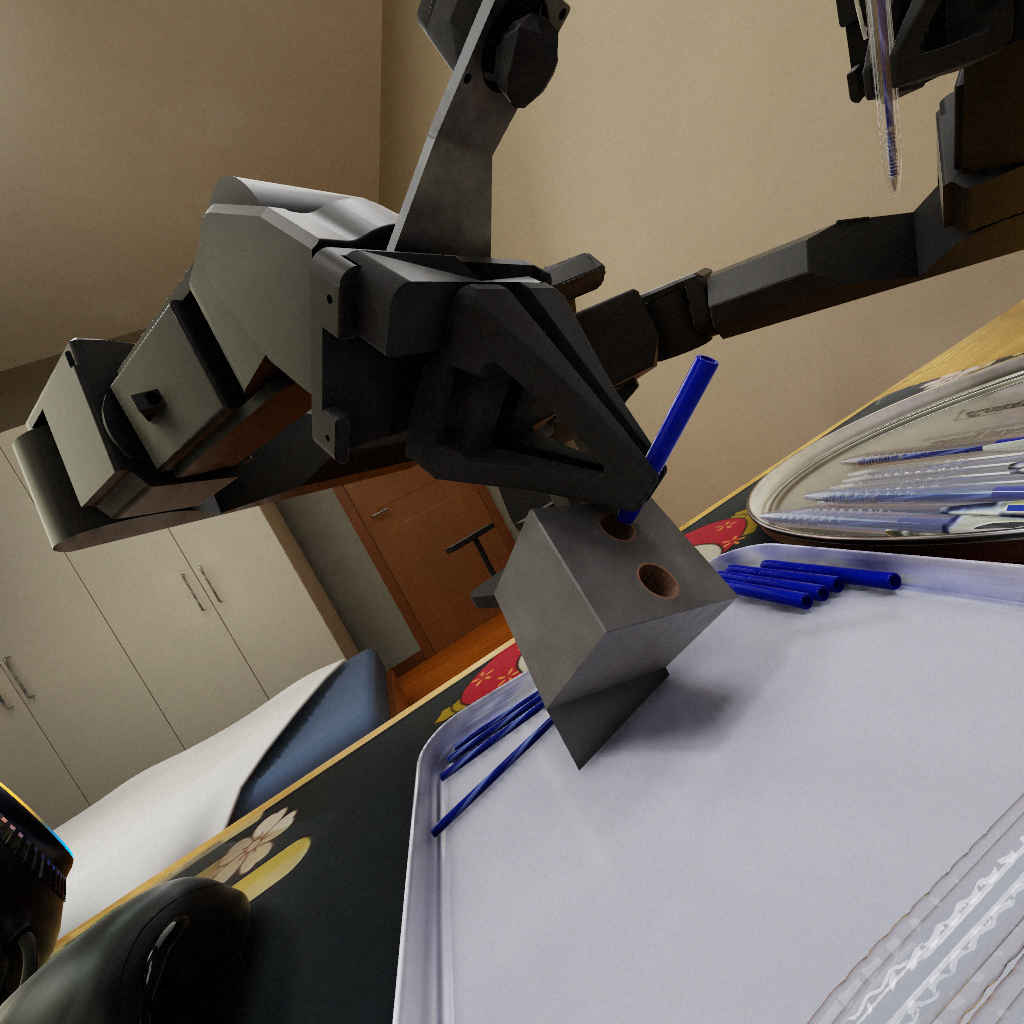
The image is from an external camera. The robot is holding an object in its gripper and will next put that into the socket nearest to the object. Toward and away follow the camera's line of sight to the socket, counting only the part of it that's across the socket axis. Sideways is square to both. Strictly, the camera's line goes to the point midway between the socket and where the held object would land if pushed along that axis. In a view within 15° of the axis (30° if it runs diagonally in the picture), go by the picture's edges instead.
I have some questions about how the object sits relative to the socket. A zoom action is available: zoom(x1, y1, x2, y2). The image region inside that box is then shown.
zoom(560, 440, 690, 570)
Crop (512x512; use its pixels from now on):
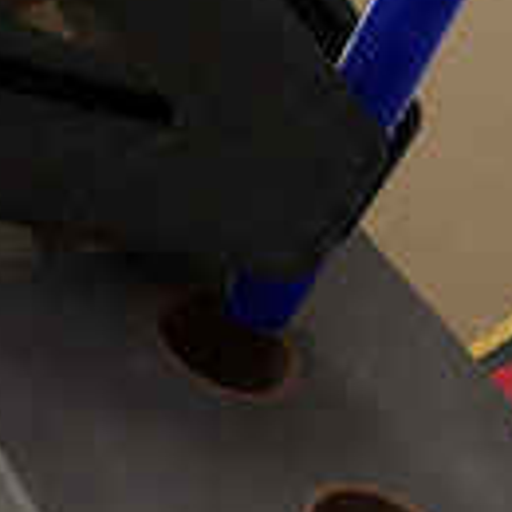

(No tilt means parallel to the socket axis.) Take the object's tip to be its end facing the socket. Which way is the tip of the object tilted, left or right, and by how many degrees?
Right, 4 degrees

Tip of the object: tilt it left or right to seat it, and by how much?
Left by 4°

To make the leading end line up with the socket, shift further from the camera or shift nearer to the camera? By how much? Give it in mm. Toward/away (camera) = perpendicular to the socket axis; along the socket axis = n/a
Nearer, 4 mm

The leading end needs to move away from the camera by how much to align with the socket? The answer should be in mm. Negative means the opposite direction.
-4

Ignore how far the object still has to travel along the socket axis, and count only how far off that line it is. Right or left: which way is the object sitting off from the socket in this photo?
right

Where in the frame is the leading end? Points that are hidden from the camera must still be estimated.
(252, 316)

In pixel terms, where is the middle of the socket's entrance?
(224, 340)

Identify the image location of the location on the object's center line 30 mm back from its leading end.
(407, 18)

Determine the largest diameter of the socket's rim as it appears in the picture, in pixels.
147 px

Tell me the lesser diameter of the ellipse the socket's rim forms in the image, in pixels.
83 px

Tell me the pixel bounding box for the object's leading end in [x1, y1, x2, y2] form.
[219, 293, 284, 339]

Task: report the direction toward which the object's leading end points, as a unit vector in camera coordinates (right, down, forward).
[-0.23, 0.76, 0.61]

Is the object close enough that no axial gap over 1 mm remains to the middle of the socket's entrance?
Yes

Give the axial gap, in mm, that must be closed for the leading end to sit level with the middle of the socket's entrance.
1 mm

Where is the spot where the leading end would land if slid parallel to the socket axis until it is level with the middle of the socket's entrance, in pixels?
(248, 321)

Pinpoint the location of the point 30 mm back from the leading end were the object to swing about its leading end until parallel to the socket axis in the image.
(430, 32)

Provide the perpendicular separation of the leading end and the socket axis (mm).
4 mm
